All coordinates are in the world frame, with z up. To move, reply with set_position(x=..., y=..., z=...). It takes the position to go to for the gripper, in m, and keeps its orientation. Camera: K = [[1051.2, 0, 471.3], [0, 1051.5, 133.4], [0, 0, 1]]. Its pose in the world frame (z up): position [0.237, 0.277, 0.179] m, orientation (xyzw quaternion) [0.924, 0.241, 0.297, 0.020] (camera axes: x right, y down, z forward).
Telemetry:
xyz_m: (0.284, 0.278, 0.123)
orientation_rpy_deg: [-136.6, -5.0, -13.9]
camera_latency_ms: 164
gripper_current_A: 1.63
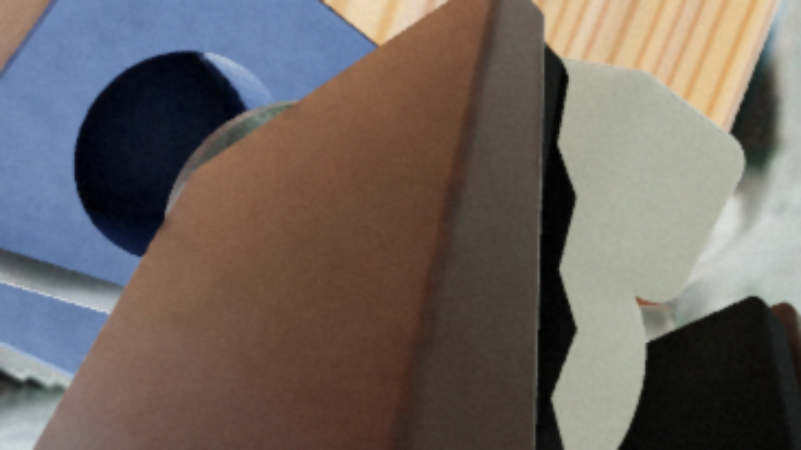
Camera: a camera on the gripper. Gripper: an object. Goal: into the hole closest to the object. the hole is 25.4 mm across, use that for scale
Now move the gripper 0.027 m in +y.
set_position(x=0.284, y=0.305, z=0.123)
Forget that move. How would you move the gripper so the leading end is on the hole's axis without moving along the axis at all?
set_position(x=0.284, y=0.278, z=0.123)
